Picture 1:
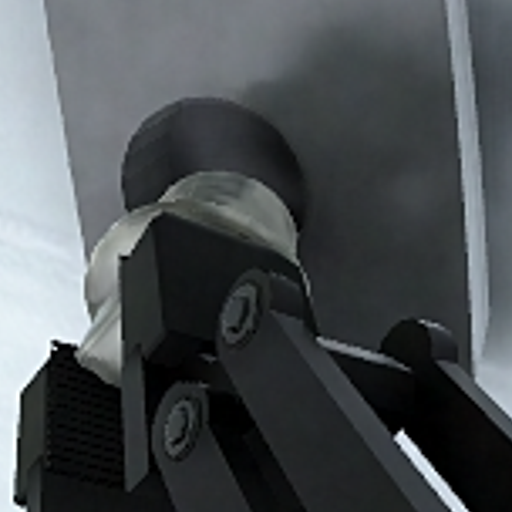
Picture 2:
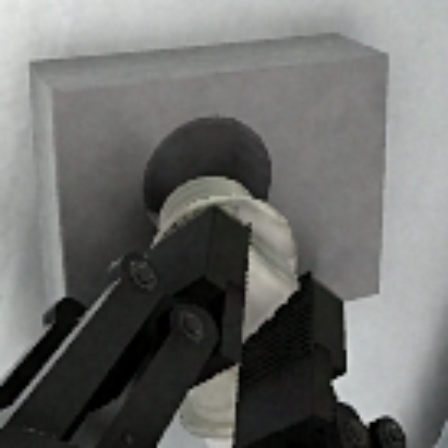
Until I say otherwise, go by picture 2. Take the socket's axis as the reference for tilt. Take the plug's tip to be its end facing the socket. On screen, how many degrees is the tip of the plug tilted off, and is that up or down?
6°, up

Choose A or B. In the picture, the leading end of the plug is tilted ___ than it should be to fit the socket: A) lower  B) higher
B

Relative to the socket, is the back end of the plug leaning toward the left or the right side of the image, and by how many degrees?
Toward the left side, 11 degrees

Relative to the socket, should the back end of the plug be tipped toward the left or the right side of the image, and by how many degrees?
Toward the right side, 11 degrees

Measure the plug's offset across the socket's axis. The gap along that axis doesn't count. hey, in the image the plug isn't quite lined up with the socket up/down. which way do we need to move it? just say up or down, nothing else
up

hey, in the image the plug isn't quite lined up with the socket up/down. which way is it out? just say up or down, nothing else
down

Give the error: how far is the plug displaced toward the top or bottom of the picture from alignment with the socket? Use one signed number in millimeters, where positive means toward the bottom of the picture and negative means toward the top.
+4.6 mm

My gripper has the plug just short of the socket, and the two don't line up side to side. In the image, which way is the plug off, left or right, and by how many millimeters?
Left, 3.2 mm

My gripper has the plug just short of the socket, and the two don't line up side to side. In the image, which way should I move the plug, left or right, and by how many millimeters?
Right, 3.2 mm

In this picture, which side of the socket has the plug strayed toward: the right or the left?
It has strayed toward the left.
